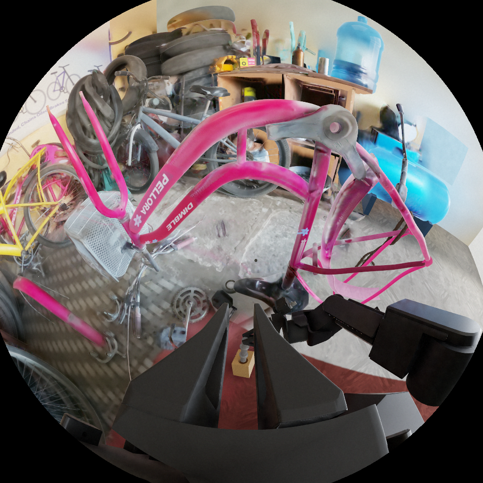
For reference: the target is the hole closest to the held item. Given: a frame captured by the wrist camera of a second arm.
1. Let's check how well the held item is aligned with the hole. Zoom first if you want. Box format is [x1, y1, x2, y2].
[180, 300, 280, 400]
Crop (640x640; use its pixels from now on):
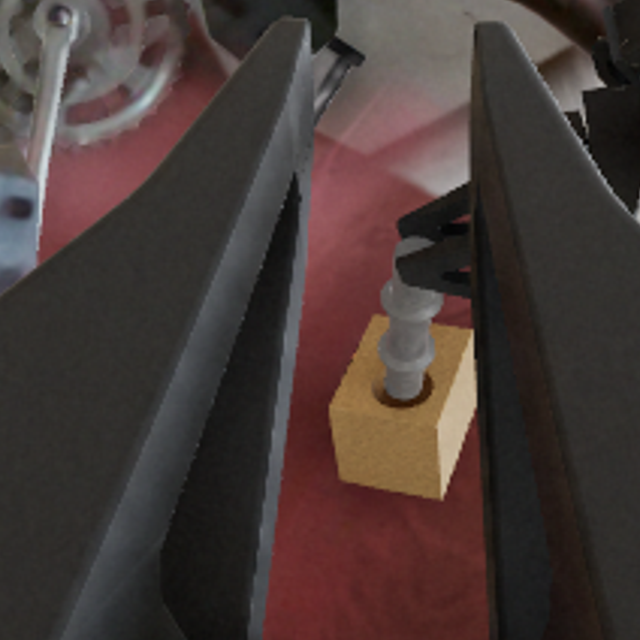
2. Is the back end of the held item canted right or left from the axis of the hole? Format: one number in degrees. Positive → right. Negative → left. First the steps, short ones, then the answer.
Leading end at (403, 385)
50 mm back along its center line: (408, 327)
If it were straight, that would be at (396, 307)
The difference has a component of 10.8 px right
At about 2.5 px/mm, that's 10.8 / 2.5 = 4.3 mm
Its back end leans asin(4.3 / 50) = 5° that way, so its leading end points left
Answer: +5
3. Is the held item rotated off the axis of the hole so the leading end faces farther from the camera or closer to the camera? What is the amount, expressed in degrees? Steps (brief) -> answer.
If it were straight, the held item would be seen about 41° from end-on
It's seen about 29° from end-on
Its back end leans 41 - 29 = 12° closer to the camera, so its leading end points farther from the camera
Answer: farther, 12°
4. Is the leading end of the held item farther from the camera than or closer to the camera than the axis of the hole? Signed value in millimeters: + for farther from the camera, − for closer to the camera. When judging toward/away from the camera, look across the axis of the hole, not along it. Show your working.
Leading end at (403, 385), hole at (402, 386)
Gap along the axis ≈ 5.7 mm
Pushed straight in, it lands at (403, 393)
Its miss has a component of 6.5 px closer to the camera
Scale that way ≈ 1.62 px/mm
Offset = 6.5 / 1.62 = 4.0 mm
Answer: -4.0
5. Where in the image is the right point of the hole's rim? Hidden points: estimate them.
(433, 384)
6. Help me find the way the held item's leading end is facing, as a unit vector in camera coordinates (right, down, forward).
[-0.04, 0.92, 0.39]
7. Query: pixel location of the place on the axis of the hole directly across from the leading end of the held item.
(401, 378)
